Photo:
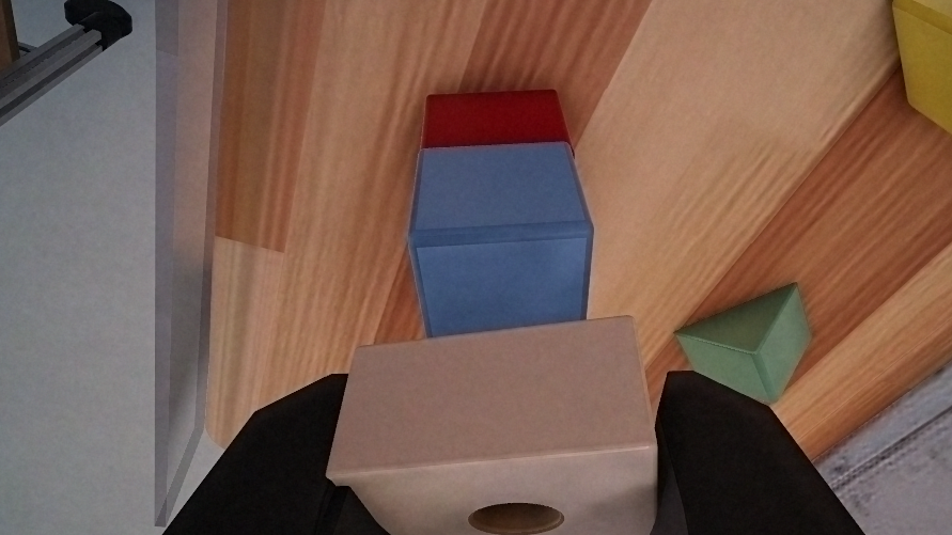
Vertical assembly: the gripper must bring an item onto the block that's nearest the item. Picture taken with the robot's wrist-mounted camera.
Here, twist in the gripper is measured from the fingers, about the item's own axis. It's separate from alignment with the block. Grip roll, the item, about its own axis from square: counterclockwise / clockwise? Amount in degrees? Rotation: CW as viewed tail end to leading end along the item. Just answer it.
counterclockwise, 8°
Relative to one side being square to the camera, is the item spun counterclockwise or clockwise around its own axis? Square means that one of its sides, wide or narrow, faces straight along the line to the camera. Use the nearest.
counterclockwise
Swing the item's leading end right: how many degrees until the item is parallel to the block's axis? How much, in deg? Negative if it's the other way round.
-4
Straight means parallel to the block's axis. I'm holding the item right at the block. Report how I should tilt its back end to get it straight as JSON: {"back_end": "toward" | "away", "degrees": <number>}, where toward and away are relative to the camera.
{"back_end": "toward", "degrees": 8}
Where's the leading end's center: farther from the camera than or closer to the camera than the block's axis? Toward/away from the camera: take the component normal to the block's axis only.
closer
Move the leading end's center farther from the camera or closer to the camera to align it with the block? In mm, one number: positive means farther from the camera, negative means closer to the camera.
22.2
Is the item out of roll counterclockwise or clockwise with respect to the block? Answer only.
counterclockwise
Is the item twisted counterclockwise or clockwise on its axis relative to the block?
counterclockwise
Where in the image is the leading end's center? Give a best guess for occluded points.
[516, 400]
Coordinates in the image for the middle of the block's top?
[508, 369]
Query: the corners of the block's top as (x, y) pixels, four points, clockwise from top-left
[404, 237], [597, 226], [576, 454], [449, 464]
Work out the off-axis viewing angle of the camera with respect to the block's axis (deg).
49°
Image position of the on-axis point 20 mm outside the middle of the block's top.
[516, 468]
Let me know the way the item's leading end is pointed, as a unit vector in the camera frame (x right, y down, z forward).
[-0.02, -0.77, 0.63]
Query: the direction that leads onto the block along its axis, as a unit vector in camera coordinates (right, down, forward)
[-0.08, -0.68, 0.73]
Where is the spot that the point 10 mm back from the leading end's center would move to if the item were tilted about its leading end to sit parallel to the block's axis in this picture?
[522, 475]
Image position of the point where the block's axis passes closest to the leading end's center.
[518, 493]
